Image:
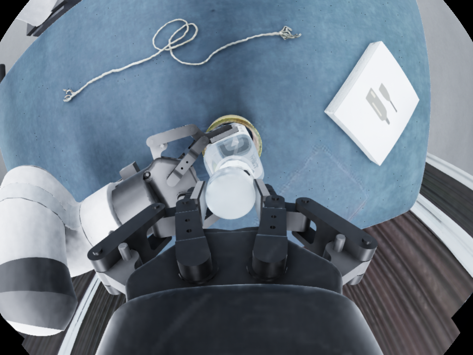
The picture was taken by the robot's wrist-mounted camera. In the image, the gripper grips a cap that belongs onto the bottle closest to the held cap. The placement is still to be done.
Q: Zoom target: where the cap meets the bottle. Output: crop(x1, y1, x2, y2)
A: crop(180, 150, 280, 250)
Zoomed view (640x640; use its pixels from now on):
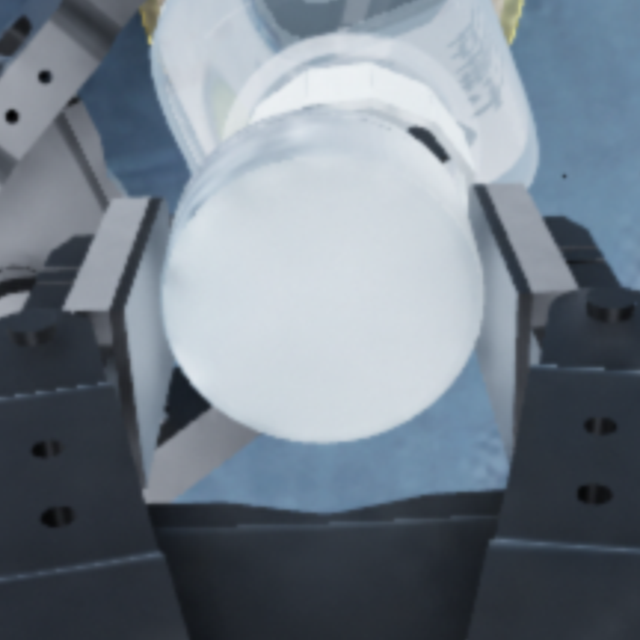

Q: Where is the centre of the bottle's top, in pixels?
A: (354, 217)

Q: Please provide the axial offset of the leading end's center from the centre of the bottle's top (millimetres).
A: 3 mm

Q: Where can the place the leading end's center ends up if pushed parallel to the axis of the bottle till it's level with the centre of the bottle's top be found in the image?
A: (320, 240)

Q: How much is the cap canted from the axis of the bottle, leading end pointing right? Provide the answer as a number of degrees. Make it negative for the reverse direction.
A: 0

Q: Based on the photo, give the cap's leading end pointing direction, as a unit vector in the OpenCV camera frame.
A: [-0.04, -0.33, 0.94]

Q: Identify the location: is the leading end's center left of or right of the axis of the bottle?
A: left

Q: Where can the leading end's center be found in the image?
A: (321, 251)

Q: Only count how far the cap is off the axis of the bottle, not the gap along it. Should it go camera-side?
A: Yes.

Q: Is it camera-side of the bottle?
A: No.

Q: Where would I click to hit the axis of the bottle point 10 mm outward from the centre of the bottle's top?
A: (356, 250)

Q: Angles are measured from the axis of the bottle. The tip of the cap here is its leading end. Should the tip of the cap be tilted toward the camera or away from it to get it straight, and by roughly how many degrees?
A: Toward the camera, 4°

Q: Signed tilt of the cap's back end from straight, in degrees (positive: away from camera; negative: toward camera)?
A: -4°
